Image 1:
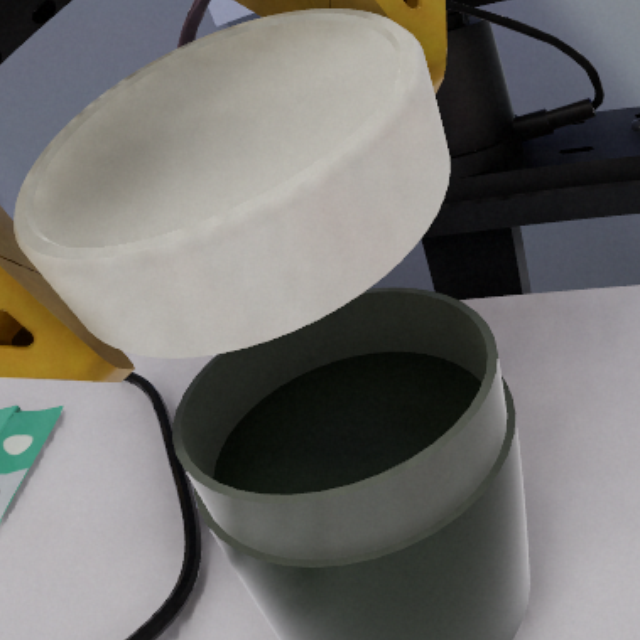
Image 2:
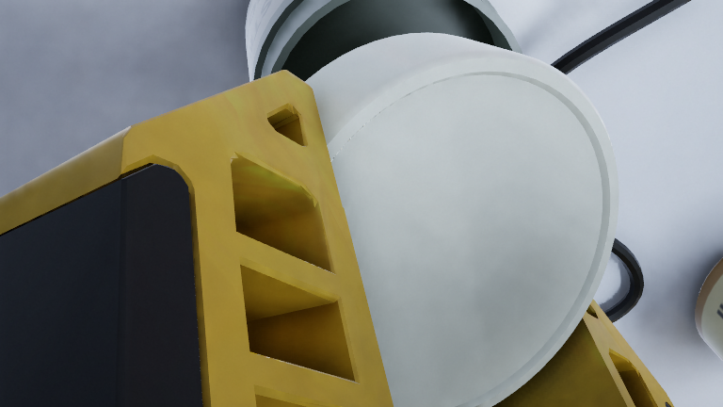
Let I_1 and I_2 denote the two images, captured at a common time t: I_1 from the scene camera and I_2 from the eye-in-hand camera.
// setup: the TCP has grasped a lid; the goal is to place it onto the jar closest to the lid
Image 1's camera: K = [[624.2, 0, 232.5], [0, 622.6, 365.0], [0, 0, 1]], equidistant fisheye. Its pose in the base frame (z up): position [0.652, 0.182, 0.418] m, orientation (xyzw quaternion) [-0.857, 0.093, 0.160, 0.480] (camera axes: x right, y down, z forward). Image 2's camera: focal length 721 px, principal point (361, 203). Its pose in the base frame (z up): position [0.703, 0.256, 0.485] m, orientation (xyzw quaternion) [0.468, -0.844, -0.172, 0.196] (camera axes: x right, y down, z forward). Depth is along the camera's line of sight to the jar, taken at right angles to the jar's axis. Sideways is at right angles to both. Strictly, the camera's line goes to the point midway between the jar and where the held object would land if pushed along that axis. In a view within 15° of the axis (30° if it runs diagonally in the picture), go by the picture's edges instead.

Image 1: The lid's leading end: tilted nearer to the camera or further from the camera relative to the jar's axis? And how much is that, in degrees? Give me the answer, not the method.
16° further

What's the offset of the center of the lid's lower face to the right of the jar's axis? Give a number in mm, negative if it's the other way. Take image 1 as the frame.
-1.7

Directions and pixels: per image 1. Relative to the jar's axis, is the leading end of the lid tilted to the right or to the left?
Right

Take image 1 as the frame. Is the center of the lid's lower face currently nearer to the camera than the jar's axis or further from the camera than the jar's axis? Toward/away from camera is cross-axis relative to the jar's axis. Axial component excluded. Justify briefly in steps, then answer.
Image 1: leading end at (246, 197), jar at (327, 375)
Image 2: leading end at (407, 219), jar at (399, 118)
Let g be the gap along the axis, d the offset away from image 1's camera, and s the offset to the right in image 1
s ≈ -1.7 mm
In image 1 it looks 25.9 mm out along the axis: 0.84 g + 0.55 d + 0.01 s = 25.9
In image 2 it looks -6.4 mm across the axis (right is positive): -1.0 d - 0.08 s = -6.4
Solving: g = 26.6 mm, d = 6.5 mm
Answer: Further
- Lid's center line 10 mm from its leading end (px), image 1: (215, 138)
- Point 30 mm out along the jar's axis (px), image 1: (254, 182)
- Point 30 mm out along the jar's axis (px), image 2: (445, 197)
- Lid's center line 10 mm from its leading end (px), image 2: (442, 245)
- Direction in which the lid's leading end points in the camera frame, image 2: [-0.43, -0.34, 0.83]
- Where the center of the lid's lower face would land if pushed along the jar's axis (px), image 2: (374, 146)
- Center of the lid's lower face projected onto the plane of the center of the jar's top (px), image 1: (308, 357)

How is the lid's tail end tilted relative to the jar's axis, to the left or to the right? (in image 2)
Right

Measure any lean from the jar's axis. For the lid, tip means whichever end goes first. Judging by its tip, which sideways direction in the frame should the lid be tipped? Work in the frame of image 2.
Right
